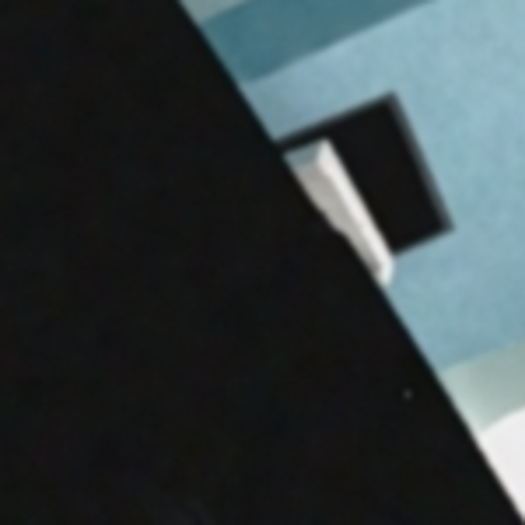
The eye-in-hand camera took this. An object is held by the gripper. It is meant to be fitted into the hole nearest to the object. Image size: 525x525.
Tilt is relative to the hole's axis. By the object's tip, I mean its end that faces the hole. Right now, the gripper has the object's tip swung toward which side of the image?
Right
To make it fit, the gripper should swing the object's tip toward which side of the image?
Left
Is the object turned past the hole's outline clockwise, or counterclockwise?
counterclockwise
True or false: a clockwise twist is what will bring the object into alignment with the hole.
True
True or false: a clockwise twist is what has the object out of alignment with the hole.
False
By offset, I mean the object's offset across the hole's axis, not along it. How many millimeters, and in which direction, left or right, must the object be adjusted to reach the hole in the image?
6 mm, right
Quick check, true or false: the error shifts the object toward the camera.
True
